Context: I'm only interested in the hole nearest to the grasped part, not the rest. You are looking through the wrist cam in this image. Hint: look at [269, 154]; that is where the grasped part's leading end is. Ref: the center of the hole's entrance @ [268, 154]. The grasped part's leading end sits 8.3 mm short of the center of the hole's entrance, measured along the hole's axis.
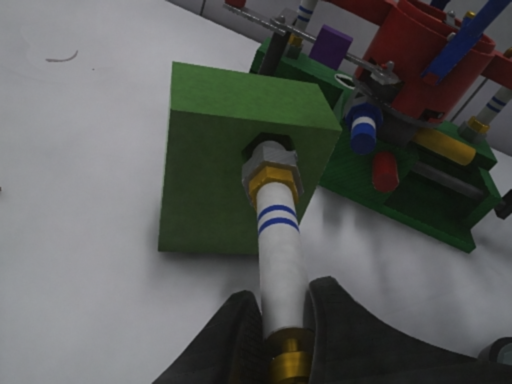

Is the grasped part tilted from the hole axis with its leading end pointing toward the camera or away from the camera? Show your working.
If it were straight, the grasped part would be seen about 39° from end-on
It's seen about 27° from end-on
Its back end leans 39 - 27 = 12° toward the camera, so its leading end points away from the camera
Answer: away
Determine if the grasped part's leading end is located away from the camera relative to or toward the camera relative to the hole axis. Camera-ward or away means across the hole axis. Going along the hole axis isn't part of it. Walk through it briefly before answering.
Leading end at [269, 154], hole at [268, 154]
Gap along the axis ≈ 8.3 mm
Pushed straight in, it lands at [266, 143]
Its miss has a component of 10.8 px toward the camera
Scale that way ≈ 1.65 px/mm
Offset = 10.8 / 1.65 = 6.5 mm
Answer: toward
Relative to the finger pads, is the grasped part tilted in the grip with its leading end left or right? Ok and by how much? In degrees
0°
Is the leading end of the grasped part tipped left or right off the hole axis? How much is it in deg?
right, 4°
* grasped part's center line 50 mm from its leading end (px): [277, 221]
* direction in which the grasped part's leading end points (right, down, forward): [-0.02, -0.54, 0.84]
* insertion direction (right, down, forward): [-0.14, -0.68, 0.71]
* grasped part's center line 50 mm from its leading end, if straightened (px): [292, 240]
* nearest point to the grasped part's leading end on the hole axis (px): [271, 165]
